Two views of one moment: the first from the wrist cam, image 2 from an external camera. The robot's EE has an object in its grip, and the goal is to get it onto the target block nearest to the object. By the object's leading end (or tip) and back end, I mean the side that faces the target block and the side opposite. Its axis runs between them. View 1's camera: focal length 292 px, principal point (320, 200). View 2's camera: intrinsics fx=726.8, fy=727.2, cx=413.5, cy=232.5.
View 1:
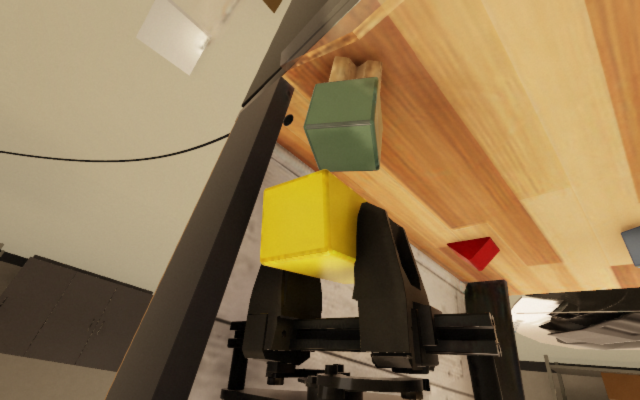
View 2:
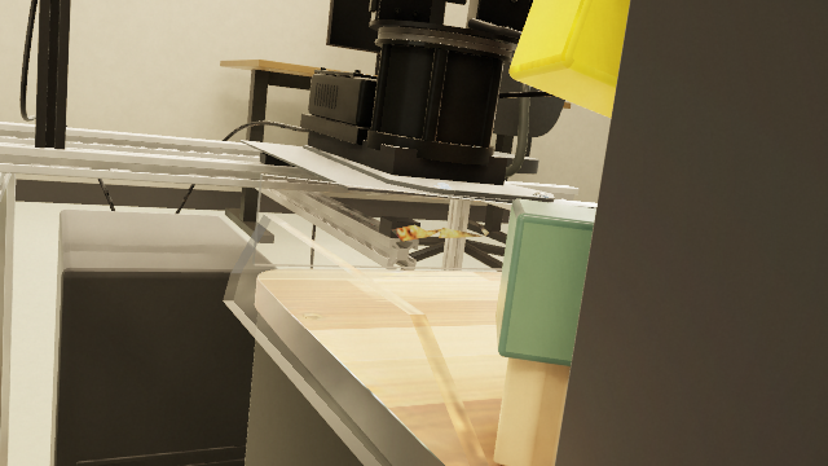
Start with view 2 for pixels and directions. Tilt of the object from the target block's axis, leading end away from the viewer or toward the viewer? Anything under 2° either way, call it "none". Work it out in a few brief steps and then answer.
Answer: If it were straight, the object would be seen about 91° from end-on
It's seen about 101° from end-on
Its back end leans 101 - 91 = 10° away from the viewer, so its leading end points toward the viewer
Final answer: toward

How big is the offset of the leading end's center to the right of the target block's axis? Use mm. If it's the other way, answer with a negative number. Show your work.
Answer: Leading end at (660, 124), target block at (584, 213)
Gap along the axis ≈ 20.2 mm
Pushed straight on, it lands at (643, 222)
Its miss has a component of 60.6 px to the right
Scale that way ≈ 4.93 px/mm
Offset = 60.6 / 4.93 = 12.3 mm
Final answer: 12.3

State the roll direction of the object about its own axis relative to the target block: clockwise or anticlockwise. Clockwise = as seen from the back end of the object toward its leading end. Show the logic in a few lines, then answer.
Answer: Across its leading end, its midline runs from (530, 71) to (778, 172)
Matched to the target block, that would run from (518, 78) to (807, 171)
So it's rolled about 19° anticlockwise
Final answer: anticlockwise

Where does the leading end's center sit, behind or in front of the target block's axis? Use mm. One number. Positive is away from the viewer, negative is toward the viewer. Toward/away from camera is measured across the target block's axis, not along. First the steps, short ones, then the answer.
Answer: View 2: leading end at (660, 124), target block at (584, 213)
View 1: leading end at (335, 205), target block at (342, 150)
Let g be the gap along the axis, d the offset away from view 2's camera, and s the offset to the right in view 2
s ≈ 12.3 mm
In view 2 it looks 20.0 mm out along the axis: 0.99 g + 0.11 d = 20.0
In view 1 it looks 1.0 mm across the axis (right is positive): 0.99 d + 0.1 s = 1.0
Solving: g = 20.2 mm, d = -0.2 mm
Final answer: -0.2

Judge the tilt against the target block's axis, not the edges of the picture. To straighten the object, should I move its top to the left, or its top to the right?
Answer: Top to the left

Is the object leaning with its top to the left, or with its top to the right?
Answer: Top to the right
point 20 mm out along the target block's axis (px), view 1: (336, 188)
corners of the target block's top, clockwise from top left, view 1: (301, 126), (374, 122), (379, 172), (318, 173)
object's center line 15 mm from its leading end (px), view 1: (337, 239)
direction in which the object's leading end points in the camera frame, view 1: [-0.01, -0.91, 0.41]
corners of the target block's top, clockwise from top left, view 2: (512, 196), (641, 213), (671, 233), (516, 212)
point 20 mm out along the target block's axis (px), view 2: (599, 118)
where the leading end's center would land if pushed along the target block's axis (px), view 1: (341, 169)

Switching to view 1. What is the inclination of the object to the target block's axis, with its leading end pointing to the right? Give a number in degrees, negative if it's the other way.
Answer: -11

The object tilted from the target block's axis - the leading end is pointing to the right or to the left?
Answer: left
